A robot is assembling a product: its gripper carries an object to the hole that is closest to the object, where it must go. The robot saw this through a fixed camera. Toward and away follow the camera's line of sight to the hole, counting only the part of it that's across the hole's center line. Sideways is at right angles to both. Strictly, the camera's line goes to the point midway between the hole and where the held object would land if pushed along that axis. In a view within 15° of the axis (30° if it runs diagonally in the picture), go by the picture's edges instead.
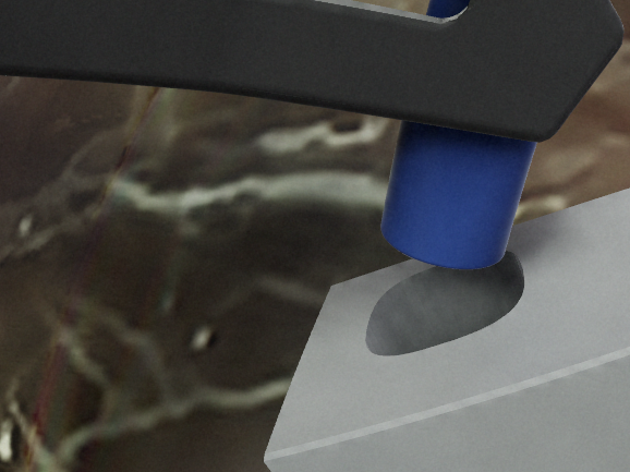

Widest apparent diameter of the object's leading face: 127 px
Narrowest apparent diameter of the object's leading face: 53 px
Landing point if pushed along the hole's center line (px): (463, 287)
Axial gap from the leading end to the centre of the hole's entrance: 7 mm
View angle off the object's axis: 65.8°
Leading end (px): (442, 239)
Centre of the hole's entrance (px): (443, 298)
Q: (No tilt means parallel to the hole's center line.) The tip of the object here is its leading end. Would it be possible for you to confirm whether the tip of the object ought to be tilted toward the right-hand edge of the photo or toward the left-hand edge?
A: It ought to be tilted toward the right-hand edge.
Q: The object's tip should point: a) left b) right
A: b
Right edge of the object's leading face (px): (502, 244)
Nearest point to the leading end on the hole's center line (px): (422, 249)
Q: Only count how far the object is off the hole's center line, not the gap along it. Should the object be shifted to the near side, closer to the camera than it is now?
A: Yes
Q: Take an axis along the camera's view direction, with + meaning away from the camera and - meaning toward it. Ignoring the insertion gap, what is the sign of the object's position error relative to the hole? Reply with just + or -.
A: +
